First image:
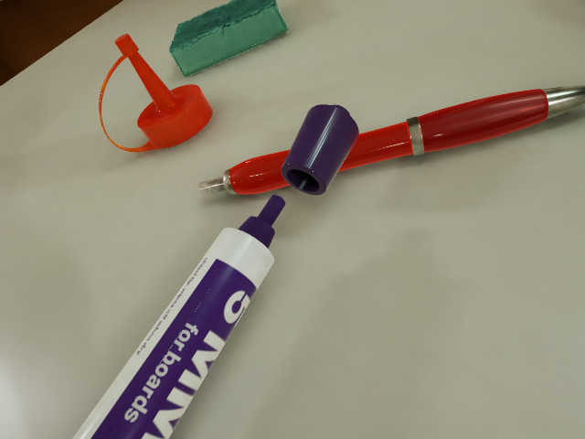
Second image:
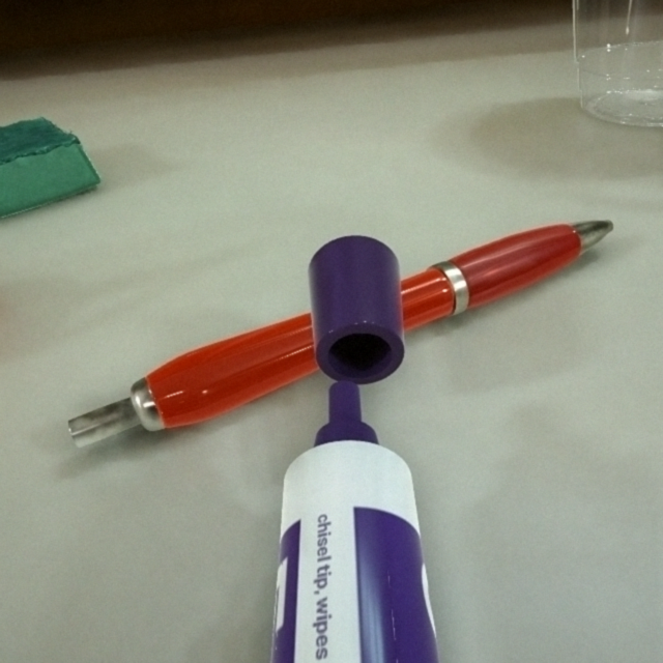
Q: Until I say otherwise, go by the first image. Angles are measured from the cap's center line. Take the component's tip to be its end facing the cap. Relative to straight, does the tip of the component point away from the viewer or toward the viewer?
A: away
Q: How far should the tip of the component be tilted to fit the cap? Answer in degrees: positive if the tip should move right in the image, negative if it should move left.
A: -4°
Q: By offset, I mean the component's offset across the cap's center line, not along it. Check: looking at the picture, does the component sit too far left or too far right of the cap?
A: Too far left
